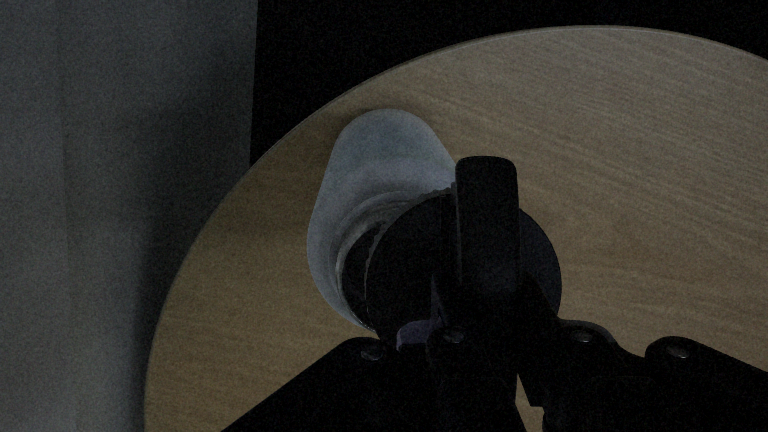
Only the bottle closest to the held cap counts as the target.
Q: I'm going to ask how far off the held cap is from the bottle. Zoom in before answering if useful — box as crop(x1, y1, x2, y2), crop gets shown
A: crop(260, 32, 660, 432)
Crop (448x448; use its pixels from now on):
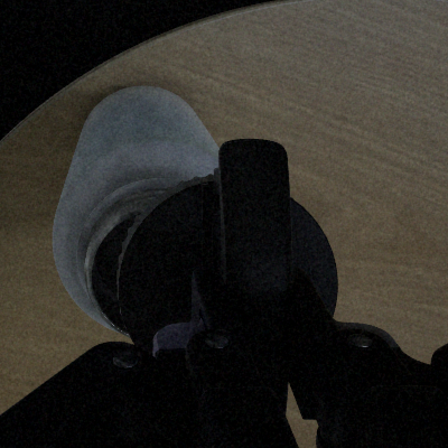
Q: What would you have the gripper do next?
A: Swing the held cap's rear end 3° left and 10° to the far side, pivoting on its leading end. Move the held cap 20 mm left and 7 mm to the far side. Then push it straight on.
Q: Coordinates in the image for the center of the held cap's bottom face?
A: (218, 274)
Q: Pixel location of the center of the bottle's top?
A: (161, 277)
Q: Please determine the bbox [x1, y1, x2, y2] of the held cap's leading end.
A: [117, 173, 319, 372]
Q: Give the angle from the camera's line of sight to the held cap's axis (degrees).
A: 15
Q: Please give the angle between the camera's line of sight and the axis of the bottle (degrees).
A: 24
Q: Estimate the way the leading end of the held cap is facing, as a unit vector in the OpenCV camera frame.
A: [-0.03, -0.11, 0.99]
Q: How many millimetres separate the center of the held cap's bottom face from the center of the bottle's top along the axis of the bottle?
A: 24 mm
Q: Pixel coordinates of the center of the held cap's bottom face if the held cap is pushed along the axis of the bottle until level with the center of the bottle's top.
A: (209, 249)
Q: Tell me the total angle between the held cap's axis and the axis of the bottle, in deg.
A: 11
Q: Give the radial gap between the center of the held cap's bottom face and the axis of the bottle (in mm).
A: 21
